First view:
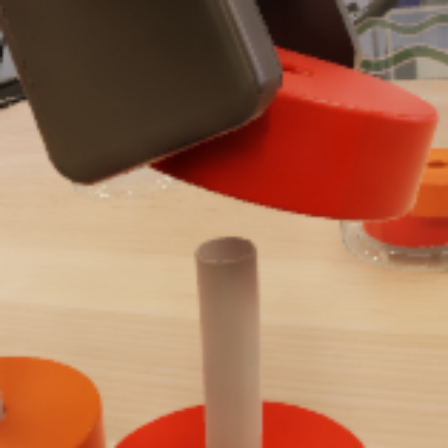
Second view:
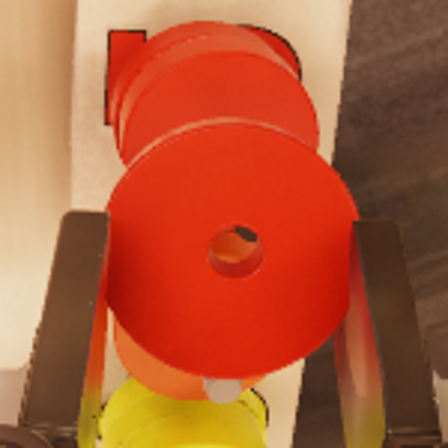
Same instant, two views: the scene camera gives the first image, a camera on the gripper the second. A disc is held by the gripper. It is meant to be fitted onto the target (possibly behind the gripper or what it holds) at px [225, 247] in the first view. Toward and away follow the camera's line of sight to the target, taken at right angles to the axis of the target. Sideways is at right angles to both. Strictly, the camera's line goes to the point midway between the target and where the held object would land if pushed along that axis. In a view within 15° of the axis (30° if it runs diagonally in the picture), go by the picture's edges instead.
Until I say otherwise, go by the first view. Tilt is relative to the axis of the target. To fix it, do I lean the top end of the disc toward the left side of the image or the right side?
Left side
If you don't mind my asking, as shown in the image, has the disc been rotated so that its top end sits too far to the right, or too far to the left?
Its top end sits 19° too far to the right.
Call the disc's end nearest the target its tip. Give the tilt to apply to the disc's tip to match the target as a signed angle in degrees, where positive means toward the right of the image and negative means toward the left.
+19°
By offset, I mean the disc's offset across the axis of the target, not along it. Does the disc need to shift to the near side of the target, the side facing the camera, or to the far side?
near
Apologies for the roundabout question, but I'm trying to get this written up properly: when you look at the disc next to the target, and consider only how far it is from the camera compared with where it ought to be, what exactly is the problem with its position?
It's too far from the camera
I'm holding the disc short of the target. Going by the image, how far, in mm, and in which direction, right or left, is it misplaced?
4.0 mm, right
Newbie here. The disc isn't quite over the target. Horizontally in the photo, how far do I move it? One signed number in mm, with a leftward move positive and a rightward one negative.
+4.0 mm
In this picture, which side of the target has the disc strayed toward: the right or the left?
It has strayed toward the right.
